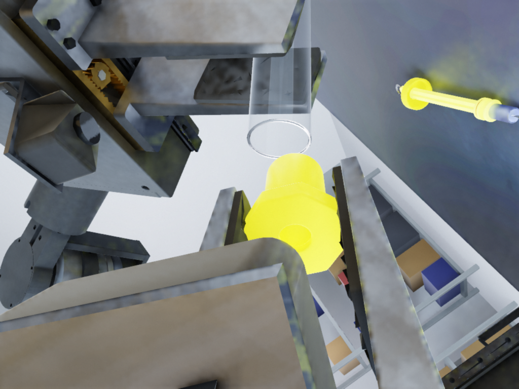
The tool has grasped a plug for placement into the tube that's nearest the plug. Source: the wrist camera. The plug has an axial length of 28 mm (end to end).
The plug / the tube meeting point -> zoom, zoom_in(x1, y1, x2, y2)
zoom_in(180, 70, 410, 300)
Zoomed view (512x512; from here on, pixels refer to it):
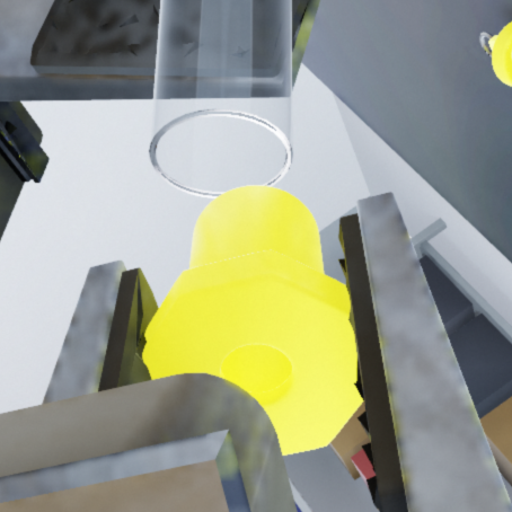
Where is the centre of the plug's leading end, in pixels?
[255, 239]
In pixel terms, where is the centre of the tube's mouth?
[220, 158]
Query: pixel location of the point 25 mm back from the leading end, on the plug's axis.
[256, 356]
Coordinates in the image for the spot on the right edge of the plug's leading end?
[319, 241]
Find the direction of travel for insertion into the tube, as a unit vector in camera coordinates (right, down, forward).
[0.05, -0.86, 0.50]
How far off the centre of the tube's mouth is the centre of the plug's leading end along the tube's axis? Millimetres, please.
11.4 mm
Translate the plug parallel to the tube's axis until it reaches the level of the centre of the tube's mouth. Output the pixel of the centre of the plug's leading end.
[256, 167]
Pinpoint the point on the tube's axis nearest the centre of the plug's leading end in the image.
[218, 231]
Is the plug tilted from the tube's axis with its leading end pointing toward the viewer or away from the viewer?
Away
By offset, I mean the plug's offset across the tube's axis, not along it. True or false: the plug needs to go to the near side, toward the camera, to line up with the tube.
True
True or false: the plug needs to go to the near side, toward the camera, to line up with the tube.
True
